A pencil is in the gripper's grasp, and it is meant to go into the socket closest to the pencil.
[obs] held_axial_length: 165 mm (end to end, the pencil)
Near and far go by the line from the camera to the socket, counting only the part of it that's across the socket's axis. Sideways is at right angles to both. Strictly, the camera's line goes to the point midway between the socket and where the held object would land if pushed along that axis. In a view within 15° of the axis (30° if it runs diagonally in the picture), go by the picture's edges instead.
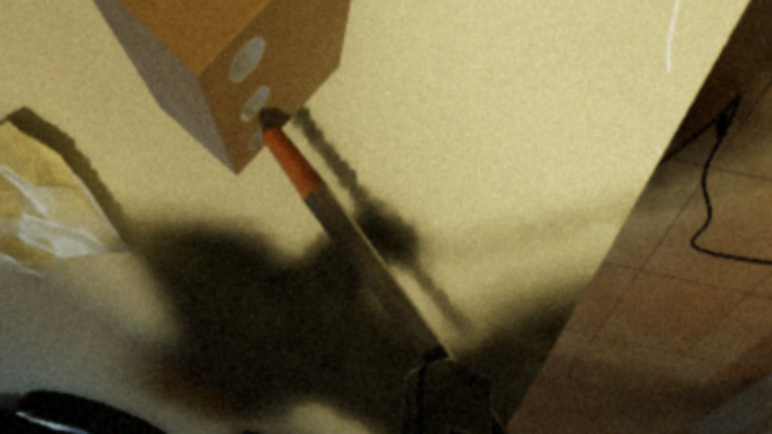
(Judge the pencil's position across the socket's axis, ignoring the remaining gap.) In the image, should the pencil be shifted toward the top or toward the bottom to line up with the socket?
Toward the top

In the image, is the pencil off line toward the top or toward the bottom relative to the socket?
Toward the bottom

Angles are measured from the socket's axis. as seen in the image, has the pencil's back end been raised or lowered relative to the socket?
it's been lowered.

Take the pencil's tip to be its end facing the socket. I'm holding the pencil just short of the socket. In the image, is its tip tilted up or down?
Up

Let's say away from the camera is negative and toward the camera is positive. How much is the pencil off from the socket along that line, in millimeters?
+2.3 mm
